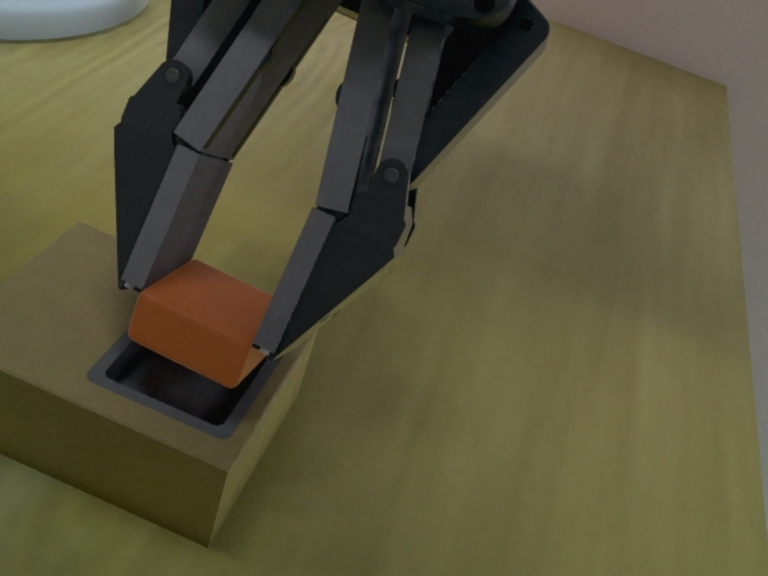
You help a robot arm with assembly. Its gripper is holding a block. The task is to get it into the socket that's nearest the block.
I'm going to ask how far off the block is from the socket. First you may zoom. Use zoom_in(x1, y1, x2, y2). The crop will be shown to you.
zoom_in(30, 230, 350, 550)
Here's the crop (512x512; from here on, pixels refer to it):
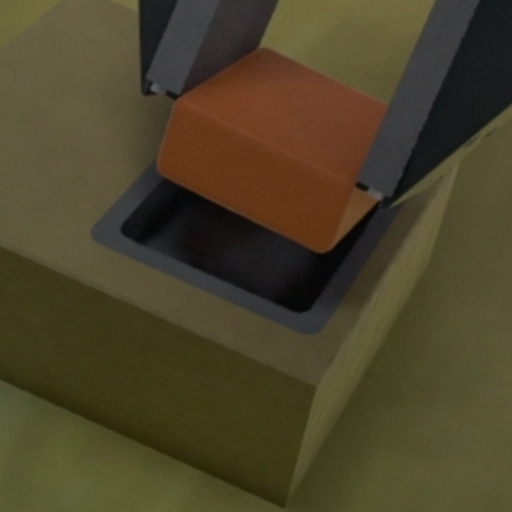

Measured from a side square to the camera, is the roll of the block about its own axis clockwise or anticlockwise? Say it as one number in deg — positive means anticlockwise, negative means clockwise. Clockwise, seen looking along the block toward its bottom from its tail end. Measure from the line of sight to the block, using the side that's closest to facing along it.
-17

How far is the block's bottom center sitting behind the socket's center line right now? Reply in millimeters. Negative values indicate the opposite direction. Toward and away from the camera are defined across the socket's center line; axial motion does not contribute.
0.3

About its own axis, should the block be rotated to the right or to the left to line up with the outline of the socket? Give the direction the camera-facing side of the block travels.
Right

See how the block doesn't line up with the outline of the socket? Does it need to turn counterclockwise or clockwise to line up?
counterclockwise

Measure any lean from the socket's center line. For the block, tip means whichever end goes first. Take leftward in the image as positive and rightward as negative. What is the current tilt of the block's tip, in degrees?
6°

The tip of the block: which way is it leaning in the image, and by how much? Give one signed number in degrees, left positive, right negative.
6°

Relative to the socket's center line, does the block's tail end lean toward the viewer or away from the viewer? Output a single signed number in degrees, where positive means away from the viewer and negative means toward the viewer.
13

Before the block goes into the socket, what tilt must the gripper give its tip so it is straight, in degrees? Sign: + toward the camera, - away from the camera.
-13°

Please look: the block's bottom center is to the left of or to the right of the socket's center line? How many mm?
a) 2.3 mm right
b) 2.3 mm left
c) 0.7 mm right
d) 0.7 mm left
a

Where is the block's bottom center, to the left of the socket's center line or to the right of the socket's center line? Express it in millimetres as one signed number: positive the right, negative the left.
2.3

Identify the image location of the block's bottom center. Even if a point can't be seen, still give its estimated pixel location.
[278, 181]

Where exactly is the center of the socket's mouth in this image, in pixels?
[258, 212]

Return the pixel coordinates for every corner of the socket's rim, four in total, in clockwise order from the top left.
[216, 118], [388, 193], [305, 317], [114, 232]

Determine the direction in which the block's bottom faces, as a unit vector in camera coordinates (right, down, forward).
[-0.36, 0.85, 0.38]

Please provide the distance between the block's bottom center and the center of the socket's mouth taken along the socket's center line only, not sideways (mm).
7.4 mm

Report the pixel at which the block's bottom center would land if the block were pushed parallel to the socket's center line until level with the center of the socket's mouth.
[271, 213]

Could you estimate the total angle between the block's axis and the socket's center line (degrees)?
14°
